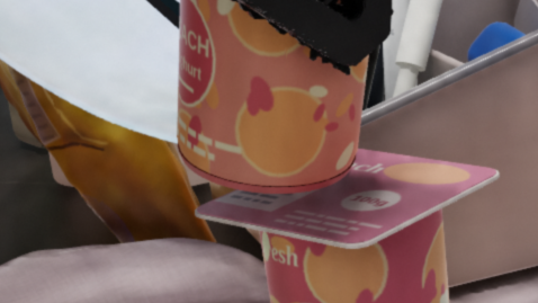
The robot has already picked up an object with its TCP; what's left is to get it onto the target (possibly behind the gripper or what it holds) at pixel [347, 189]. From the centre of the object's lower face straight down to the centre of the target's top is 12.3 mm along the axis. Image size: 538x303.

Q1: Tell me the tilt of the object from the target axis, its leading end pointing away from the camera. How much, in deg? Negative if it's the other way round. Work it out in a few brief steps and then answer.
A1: If it were straight, the object would be seen about 73° from end-on
It's seen about 65° from end-on
Its upper end leans 73 - 65 = 8° toward the camera, so its leading end points away from the camera
=> +8

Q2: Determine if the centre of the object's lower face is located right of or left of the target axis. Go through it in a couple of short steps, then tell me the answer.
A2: Leading end at [266, 155], target at [347, 189]
Gap along the axis ≈ 12.3 mm
Pushed straight on, it lands at [272, 198]
Its miss has a component of 75.4 px left
Scale that way ≈ 3.65 px/mm
Offset = 75.4 / 3.65 = 20.7 mm
=> Left

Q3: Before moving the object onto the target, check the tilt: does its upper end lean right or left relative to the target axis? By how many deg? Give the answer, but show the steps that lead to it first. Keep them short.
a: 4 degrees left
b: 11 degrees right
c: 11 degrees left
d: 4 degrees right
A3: Leading end at [266, 155]
30 mm back along its center line: [274, 52]
If it were straight, that would be at [252, 48]
The difference has a component of 21.6 px right
At about 3.78 px/mm, that's 21.6 / 3.78 = 5.7 mm
Its upper end leans asin(5.7 / 30) = 11° that way, so its leading end points left
=> b
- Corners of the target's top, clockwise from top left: [186, 210], [338, 144], [507, 169], [358, 246]
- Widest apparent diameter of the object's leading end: 175 px
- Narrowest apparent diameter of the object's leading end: 73 px
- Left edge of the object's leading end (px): [178, 151]
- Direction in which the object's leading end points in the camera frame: [-0.09, 0.90, 0.43]
